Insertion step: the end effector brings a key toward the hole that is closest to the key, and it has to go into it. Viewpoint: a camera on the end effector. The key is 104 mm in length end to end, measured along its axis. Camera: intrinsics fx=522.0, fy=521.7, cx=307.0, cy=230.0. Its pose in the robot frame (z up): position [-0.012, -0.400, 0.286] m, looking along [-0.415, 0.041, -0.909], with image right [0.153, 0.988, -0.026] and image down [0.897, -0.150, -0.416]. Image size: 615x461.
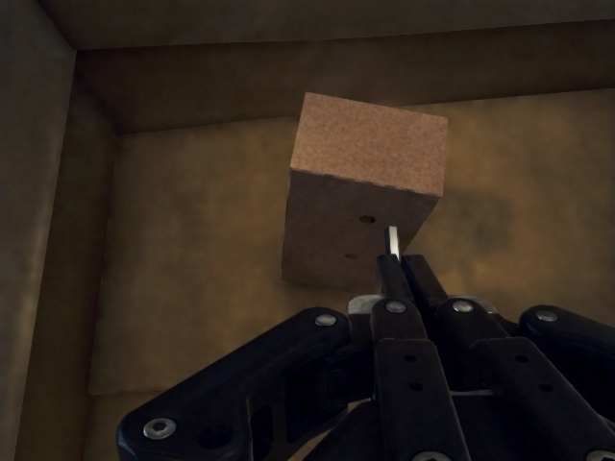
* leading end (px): [391, 229]
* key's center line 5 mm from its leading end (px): [392, 240]
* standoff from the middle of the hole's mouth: 4.4 mm
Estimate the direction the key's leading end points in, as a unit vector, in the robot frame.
[-0.96, 0.18, -0.21]
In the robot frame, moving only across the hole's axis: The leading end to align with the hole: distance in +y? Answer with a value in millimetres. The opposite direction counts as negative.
-8.9
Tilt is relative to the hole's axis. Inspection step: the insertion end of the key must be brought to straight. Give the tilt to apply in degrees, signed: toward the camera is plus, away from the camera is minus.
12°
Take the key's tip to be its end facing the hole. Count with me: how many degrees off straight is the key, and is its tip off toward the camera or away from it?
12 degrees, away from the camera.
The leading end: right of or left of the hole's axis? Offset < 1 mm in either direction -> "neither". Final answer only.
right
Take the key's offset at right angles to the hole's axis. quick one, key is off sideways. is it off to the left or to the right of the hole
to the right
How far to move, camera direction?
2.8 mm away from the camera.
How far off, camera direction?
2.8 mm too close to the camera.
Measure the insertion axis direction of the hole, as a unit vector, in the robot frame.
[-0.95, 0.31, 0.00]
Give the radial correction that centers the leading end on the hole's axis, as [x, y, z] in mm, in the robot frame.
[-2.9, -8.9, -3.2]
